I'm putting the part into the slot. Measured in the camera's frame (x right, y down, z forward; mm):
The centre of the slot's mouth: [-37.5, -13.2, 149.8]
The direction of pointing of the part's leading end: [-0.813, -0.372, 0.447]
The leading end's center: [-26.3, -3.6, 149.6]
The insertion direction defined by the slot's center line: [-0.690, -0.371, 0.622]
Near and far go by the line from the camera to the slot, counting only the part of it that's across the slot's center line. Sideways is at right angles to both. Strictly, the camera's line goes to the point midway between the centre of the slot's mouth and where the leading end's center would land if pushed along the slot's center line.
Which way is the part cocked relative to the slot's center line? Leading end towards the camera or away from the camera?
Towards

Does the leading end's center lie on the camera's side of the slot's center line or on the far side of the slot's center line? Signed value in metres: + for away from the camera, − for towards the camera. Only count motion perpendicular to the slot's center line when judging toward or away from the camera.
0.0090

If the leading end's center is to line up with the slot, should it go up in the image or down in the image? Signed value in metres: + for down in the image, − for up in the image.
-0.0024
